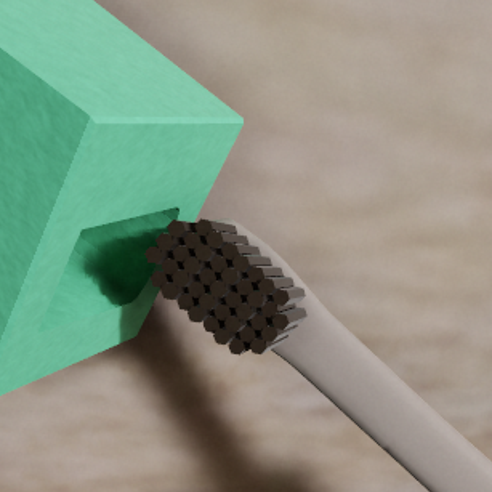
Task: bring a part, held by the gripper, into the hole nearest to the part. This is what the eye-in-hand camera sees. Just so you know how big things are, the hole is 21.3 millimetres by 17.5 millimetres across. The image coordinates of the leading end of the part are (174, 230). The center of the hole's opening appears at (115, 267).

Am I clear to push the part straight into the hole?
Not yet. Swing the part's tail end 5.3 degrees toward the top of the picture and 5.9 degrees toward the viewer, pivoting on its leading end. Roll it 15.2 degrees anticlockwise, as seen from its tail end. Shift the part 9 mm toward the bottom of the picture and 5 mm toward the viewer. Then guide it straight in.
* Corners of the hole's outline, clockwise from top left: (83, 225), (185, 205), (139, 299), (35, 337)
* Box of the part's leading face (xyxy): [138, 211, 208, 251]
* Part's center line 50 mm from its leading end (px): (432, 461)
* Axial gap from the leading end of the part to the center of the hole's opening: 1 mm
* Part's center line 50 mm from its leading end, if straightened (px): (454, 440)
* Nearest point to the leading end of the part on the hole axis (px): (122, 272)
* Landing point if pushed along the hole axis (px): (167, 225)
